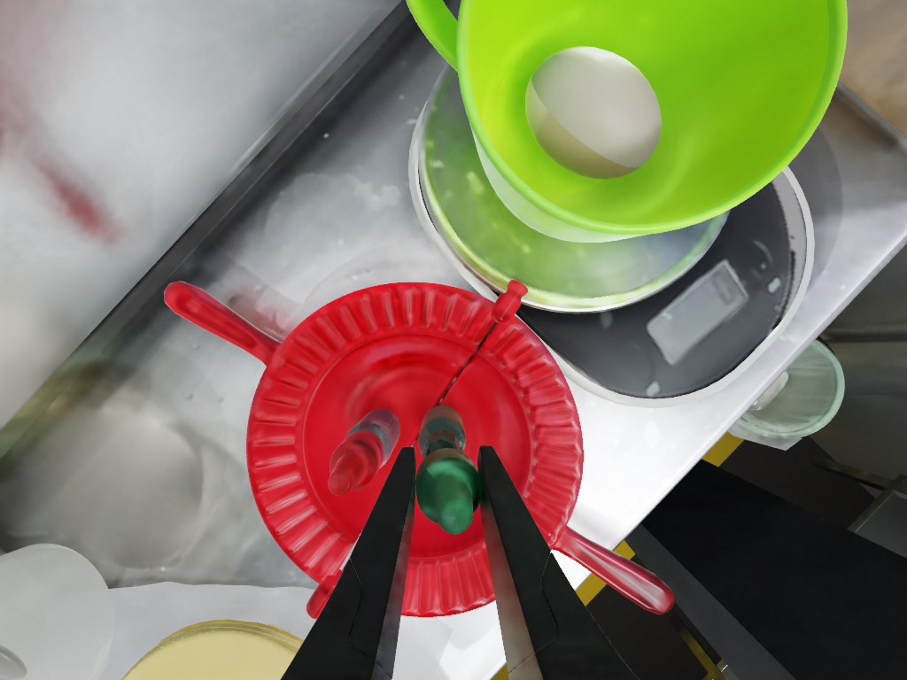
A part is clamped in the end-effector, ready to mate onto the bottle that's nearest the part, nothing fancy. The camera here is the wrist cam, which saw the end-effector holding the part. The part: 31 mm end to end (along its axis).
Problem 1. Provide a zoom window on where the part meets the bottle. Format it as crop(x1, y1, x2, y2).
crop(350, 400, 550, 600)
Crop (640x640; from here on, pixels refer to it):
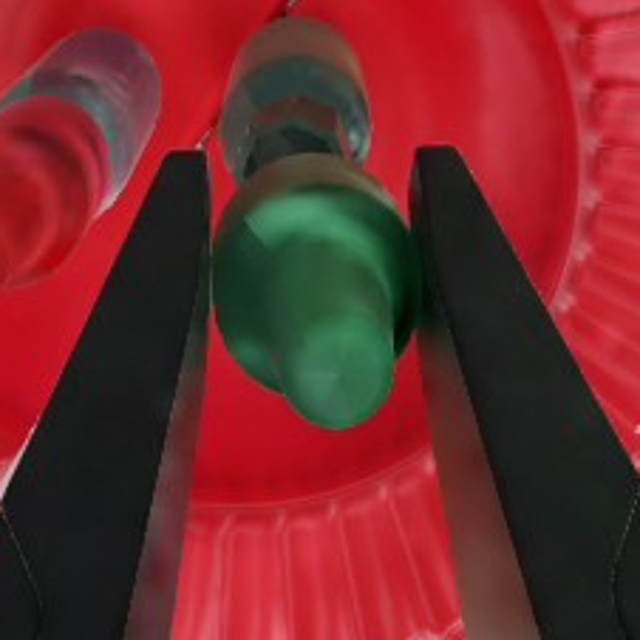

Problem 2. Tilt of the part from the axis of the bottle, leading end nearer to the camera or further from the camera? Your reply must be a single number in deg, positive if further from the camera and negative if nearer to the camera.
5

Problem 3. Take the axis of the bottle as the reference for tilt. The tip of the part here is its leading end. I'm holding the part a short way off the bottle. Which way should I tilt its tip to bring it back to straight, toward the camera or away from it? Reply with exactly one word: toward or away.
toward

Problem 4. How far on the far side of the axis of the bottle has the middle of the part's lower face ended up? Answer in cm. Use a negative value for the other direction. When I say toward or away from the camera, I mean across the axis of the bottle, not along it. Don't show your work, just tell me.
-0.3

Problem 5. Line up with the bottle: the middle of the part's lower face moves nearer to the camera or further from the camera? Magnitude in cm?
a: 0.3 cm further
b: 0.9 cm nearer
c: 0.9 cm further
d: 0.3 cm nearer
a

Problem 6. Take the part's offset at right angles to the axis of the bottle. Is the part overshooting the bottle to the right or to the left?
right

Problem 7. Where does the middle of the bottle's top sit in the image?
(290, 174)

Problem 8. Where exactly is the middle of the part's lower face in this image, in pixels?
(308, 248)

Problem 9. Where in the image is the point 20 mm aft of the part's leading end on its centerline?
(315, 318)

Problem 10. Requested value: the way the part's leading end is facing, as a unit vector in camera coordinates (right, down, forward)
[-0.05, 0.09, 0.99]

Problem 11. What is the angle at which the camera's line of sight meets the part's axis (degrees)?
17°

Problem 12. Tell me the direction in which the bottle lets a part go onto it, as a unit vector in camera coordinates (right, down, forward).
[0.02, 0.01, 1.00]

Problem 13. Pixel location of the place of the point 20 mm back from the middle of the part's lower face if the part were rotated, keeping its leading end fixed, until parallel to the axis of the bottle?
(299, 338)

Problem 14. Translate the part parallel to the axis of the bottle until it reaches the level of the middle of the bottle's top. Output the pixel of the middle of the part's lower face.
(318, 156)
